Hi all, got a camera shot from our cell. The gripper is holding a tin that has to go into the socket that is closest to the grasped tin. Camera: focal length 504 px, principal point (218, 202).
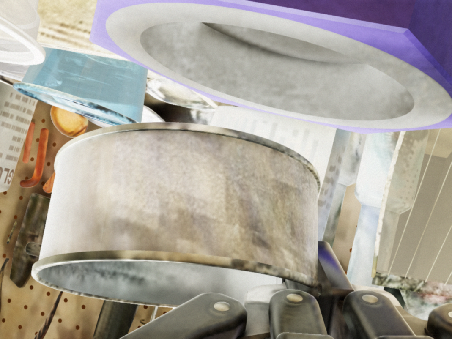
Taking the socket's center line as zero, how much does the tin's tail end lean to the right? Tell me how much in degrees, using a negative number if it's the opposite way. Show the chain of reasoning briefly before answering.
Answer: Leading end at (188, 181)
30 mm back along its center line: (180, 272)
If it were straight, that would be at (165, 270)
The difference has a component of 16.7 px to the right
At about 3.15 px/mm, that's 16.7 / 3.15 = 5.3 mm
Its tail end leans asin(5.3 / 30) = 10° that way, so its leading end points to the left
=> 10
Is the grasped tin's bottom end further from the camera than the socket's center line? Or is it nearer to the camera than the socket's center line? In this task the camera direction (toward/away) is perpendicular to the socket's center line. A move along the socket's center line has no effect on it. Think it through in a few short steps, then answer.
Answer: Leading end at (188, 181), socket at (272, 80)
Gap along the axis ≈ 37.9 mm
Pushed straight in, it lands at (218, 69)
Its miss has a component of 3.8 px further from the camera
Scale that way ≈ 0.77 px/mm
Offset = 3.8 / 0.77 = 4.9 mm
=> further
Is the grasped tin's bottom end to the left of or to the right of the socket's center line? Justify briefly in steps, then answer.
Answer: Leading end at (188, 181), socket at (272, 80)
Gap along the axis ≈ 37.9 mm
Pushed straight in, it lands at (218, 69)
Its miss has a component of 55.2 px to the left
Scale that way ≈ 3.11 px/mm
Offset = 55.2 / 3.11 = 17.7 mm
=> left
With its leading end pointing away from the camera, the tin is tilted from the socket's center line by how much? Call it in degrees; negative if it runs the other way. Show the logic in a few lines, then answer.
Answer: If it were straight, the tin would be seen about 89° from end-on
It's seen about 69° from end-on
Its tail end leans 89 - 69 = 20° nearer to the camera, so its leading end points further from the camera
=> 20
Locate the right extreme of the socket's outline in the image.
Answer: (403, 115)
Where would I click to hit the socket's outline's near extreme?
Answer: (294, 37)
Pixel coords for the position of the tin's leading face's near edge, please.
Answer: (185, 120)
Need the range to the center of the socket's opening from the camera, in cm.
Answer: 16.5 cm
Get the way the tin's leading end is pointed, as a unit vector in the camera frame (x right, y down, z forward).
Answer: [0.06, -0.94, 0.32]
